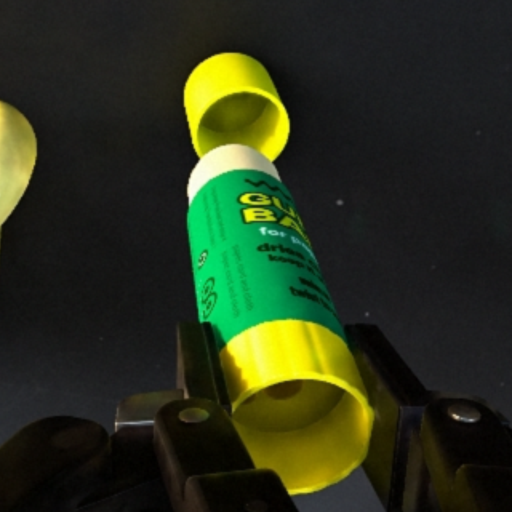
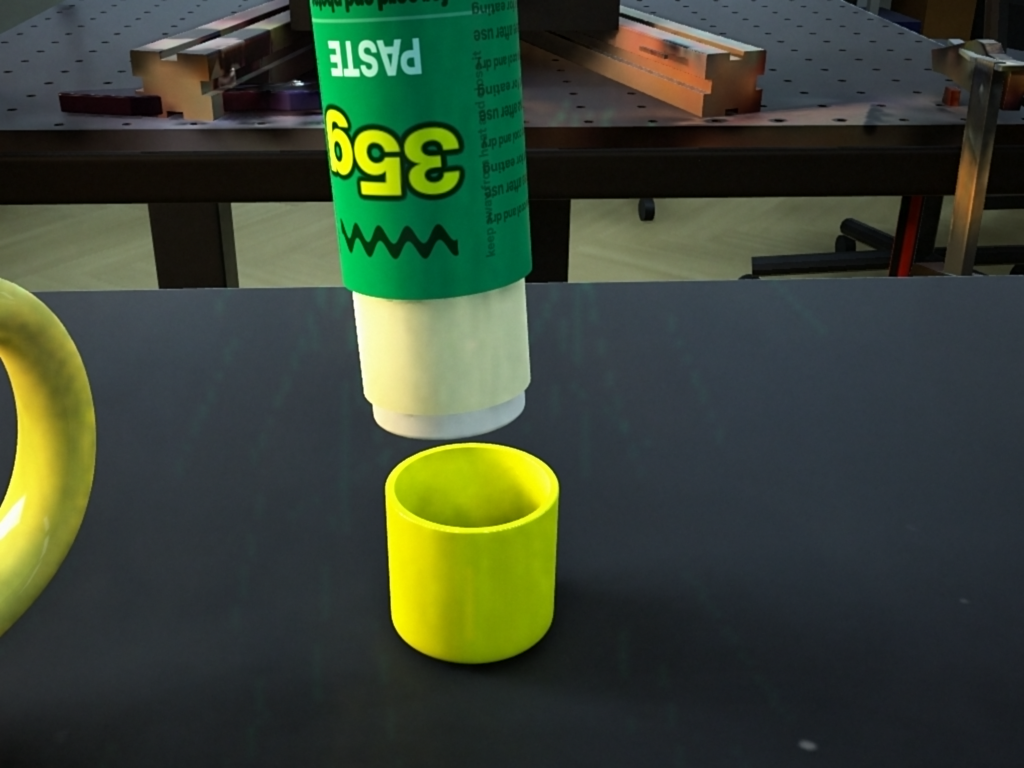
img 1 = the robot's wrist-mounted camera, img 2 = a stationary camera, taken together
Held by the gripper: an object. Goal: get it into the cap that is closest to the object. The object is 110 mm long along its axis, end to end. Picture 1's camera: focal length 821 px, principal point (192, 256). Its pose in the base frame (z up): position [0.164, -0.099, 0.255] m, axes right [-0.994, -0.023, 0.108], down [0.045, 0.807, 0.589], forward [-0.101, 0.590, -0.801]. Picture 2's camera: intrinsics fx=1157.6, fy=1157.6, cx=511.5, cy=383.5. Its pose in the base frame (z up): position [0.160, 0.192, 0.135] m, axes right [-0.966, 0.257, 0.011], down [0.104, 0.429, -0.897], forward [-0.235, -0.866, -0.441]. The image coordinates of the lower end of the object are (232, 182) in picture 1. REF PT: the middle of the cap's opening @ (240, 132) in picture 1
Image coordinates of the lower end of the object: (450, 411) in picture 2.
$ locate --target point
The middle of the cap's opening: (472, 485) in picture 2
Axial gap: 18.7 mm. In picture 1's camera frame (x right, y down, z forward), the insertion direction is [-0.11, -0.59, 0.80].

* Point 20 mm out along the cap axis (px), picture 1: (251, 164)
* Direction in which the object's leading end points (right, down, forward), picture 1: [-0.06, -0.50, 0.86]
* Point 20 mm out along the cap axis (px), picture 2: (471, 383)
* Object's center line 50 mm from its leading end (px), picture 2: (422, 100)
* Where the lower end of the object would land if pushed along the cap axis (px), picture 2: (451, 507)
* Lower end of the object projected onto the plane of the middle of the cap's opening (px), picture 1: (223, 151)
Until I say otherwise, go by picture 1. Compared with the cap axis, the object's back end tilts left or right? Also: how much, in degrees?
Left, 1 degree
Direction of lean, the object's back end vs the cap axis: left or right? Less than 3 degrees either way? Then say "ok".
ok
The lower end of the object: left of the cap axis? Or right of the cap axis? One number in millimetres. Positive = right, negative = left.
-7
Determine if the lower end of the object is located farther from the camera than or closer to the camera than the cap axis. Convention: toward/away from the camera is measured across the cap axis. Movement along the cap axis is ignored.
Farther
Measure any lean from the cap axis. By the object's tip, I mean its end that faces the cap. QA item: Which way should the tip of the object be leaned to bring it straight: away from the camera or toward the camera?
The tip should be leaned 7° toward the camera.
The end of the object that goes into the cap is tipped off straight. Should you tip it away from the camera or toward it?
toward
